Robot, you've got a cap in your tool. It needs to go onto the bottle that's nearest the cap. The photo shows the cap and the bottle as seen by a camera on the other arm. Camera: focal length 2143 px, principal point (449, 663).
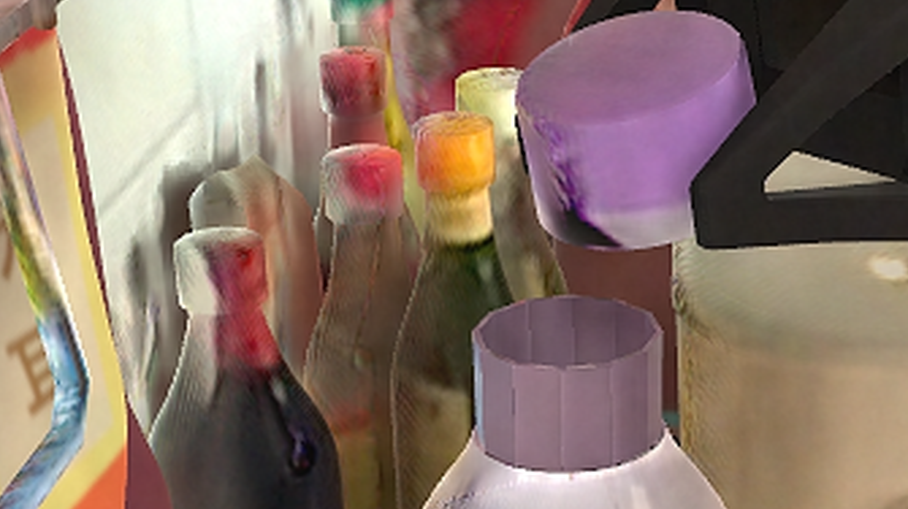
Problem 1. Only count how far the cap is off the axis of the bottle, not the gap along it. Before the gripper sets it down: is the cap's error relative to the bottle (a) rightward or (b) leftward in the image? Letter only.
a

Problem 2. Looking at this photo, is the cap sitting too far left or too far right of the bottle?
It's sitting too far right.

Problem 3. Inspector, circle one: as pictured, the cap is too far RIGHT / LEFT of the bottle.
Right

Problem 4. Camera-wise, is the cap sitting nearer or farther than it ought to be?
nearer

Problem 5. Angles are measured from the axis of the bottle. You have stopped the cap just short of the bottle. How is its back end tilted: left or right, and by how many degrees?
Left, 11°

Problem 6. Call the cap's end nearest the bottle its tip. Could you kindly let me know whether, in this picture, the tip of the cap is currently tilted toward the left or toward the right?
The tip is tilted toward the right.

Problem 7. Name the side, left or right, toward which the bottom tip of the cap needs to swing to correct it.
left

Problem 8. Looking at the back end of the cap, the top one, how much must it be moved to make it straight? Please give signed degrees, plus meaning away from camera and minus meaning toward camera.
+10°
